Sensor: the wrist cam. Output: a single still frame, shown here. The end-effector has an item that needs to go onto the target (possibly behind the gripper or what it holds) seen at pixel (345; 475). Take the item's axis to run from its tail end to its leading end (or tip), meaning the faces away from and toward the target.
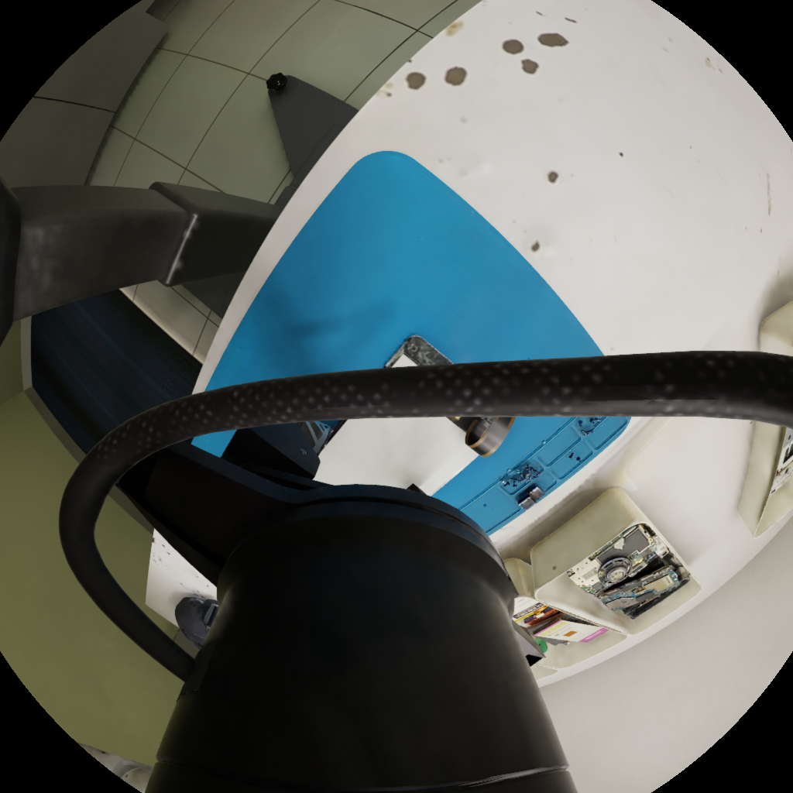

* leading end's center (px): x=390, y=458

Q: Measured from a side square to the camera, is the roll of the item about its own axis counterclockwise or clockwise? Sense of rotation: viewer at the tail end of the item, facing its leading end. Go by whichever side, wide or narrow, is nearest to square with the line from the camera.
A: clockwise
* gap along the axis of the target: 1 mm

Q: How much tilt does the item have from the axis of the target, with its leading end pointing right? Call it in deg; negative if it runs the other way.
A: -1
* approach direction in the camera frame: [0.11, -0.41, 0.91]
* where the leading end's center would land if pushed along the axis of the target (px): x=390, y=457

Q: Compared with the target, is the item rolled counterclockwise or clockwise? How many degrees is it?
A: counterclockwise, 3°

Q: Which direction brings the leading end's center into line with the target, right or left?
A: left

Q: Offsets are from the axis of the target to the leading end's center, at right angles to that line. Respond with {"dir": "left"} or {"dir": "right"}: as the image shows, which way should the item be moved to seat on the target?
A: {"dir": "left"}
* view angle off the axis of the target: 41°

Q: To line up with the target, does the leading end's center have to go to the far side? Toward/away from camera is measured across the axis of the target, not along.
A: yes

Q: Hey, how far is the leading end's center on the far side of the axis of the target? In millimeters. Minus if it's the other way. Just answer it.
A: -23
